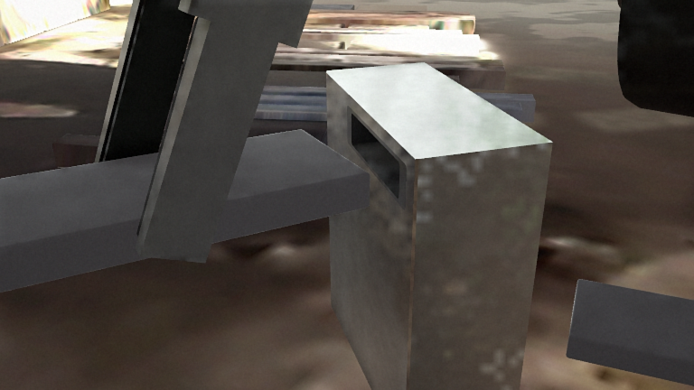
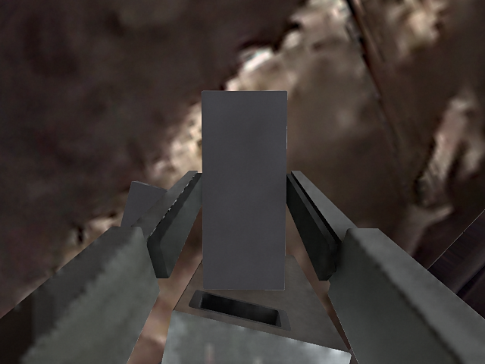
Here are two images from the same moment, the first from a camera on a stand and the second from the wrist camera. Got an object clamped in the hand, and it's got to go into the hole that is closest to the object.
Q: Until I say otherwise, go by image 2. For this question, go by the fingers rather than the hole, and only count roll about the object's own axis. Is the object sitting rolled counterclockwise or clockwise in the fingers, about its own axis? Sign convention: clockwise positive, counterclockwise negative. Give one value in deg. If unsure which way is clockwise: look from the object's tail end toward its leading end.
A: 0
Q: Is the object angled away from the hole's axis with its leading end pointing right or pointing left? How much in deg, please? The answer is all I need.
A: right, 12°
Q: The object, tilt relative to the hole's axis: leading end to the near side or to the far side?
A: far side
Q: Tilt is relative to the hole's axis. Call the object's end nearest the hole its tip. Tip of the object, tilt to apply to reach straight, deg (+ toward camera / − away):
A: 3°
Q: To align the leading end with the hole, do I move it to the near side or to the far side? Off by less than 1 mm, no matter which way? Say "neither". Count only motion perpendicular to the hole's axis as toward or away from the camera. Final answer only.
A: near side
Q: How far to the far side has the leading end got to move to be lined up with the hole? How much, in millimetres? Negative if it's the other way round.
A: -1.8
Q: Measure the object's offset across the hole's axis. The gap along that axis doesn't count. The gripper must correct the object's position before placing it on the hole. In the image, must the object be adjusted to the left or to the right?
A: To the right
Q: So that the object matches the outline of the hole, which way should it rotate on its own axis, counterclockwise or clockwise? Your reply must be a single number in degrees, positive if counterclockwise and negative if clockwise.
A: -1
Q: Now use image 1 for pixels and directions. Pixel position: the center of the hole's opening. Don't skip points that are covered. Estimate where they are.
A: (373, 152)
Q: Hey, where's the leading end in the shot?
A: (334, 164)
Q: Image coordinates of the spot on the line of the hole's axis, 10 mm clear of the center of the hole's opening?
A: (336, 157)
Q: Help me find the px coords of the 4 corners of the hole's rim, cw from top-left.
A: (351, 112), (399, 163), (398, 200), (351, 144)
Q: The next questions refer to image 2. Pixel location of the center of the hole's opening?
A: (240, 308)
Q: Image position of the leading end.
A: (243, 284)
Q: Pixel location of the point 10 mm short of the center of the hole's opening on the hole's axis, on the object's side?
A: (244, 288)
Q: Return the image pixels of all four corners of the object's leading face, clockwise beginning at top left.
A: (206, 278), (281, 279), (285, 291), (202, 290)
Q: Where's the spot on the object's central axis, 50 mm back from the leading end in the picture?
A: (244, 181)
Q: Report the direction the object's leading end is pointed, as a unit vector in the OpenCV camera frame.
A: [0.00, 1.00, 0.05]
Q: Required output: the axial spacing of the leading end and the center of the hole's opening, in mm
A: 10.7 mm
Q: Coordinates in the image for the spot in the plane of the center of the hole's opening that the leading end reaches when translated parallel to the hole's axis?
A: (239, 305)
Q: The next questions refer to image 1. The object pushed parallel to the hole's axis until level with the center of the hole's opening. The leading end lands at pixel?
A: (373, 160)
